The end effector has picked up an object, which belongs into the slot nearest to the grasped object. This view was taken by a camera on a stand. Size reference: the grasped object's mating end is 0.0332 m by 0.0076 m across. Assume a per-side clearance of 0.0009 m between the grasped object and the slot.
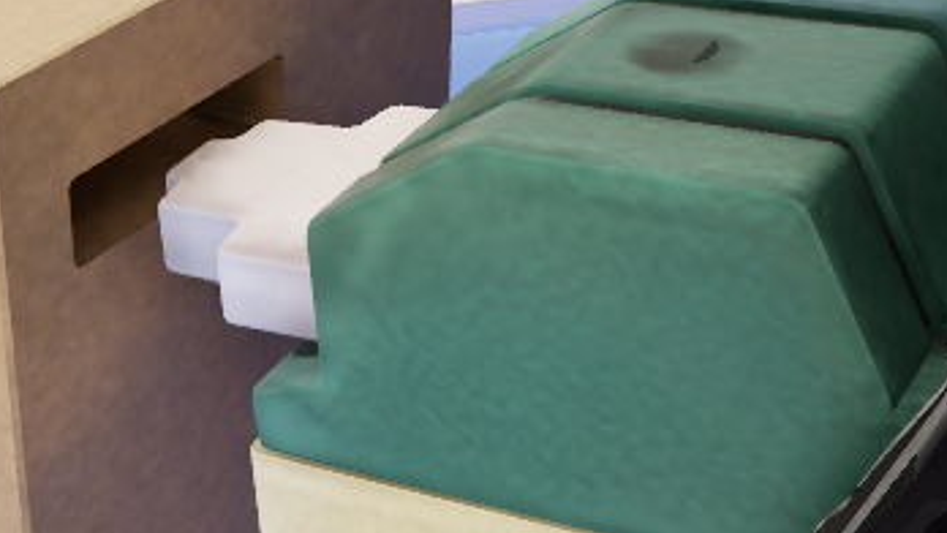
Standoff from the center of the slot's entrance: 1.3 mm
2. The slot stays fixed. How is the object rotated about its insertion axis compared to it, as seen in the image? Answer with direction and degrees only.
counterclockwise 2 degrees
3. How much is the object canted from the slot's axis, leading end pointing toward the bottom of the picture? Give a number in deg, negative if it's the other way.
5
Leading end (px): (189, 189)
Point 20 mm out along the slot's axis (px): (364, 202)
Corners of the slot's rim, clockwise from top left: (67, 181), (283, 51), (284, 134), (74, 271)
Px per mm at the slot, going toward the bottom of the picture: 10.3
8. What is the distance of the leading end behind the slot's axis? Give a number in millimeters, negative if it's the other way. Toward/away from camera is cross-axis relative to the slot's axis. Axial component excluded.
0.7
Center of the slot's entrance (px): (183, 156)
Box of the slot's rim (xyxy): [67, 51, 284, 271]
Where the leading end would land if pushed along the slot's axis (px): (179, 186)
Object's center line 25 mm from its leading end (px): (427, 226)
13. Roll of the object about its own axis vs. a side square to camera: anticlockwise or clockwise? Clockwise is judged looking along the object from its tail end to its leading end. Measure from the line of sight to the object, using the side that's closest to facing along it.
Anticlockwise
